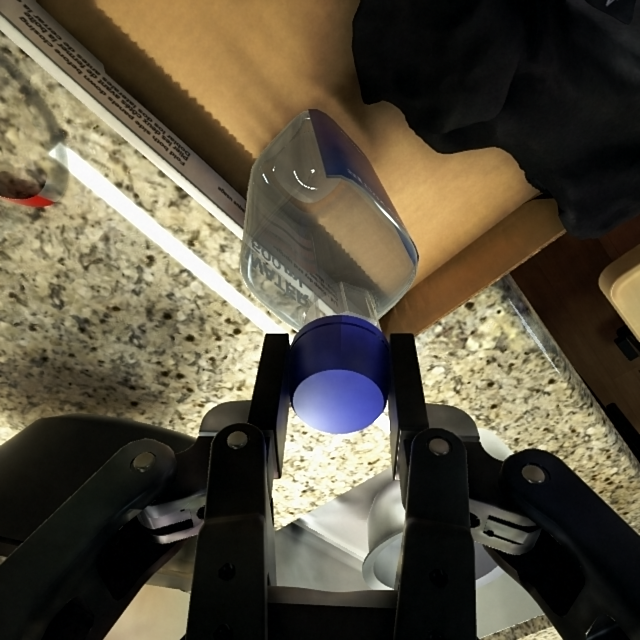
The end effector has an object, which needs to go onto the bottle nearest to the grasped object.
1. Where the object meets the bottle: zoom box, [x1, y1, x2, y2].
[280, 250, 450, 420]
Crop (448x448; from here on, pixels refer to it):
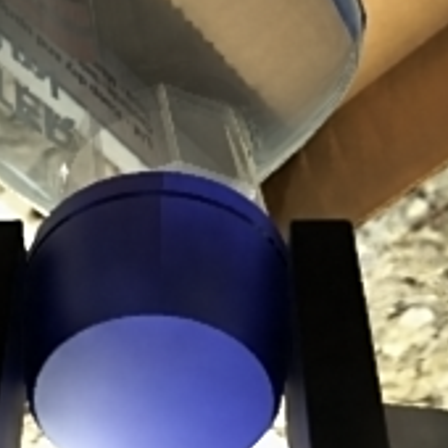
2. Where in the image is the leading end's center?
(157, 274)
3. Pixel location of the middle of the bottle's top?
(171, 249)
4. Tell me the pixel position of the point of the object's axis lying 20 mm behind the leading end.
(152, 394)
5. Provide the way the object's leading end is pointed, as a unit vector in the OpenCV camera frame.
[0.06, -0.58, 0.81]
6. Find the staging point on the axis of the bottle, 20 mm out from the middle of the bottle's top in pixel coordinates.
(193, 365)
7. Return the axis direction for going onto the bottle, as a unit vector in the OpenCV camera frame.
[-0.08, -0.59, 0.80]
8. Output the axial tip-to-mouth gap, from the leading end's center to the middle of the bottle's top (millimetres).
4.3 mm
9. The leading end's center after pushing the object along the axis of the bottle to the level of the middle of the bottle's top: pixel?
(153, 252)
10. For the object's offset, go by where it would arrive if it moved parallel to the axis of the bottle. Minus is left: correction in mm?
2.2 mm
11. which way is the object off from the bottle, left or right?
left
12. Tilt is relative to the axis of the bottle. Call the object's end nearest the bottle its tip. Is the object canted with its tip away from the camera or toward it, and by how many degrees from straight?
Tip away from the camera, 2°
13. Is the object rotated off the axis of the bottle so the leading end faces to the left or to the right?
Right
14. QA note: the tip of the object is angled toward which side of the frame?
Right
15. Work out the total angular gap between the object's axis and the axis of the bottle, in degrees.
8°
